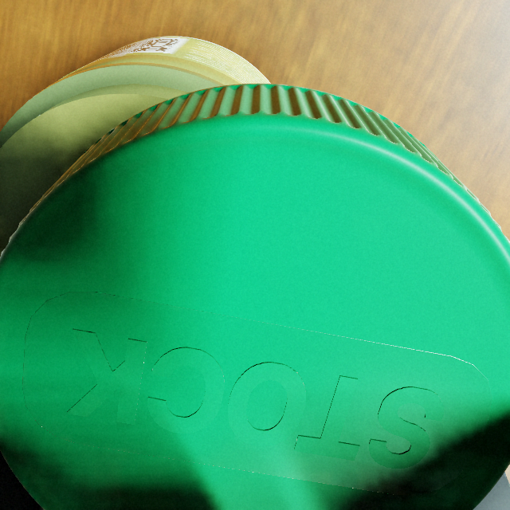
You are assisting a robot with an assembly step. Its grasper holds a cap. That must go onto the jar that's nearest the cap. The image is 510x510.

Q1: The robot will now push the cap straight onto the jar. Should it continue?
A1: Not yet. Shift the cap 20.6 mm left and 5.2 mm farther from the camera. Then push it straight on.
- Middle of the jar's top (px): x=138, y=262
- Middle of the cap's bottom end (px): x=257, y=318
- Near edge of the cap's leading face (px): x=315, y=89
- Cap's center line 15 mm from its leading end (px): x=258, y=377
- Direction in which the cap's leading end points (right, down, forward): [0.00, -0.39, 0.92]
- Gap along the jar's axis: 20.6 mm
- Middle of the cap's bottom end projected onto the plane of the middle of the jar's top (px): x=256, y=258
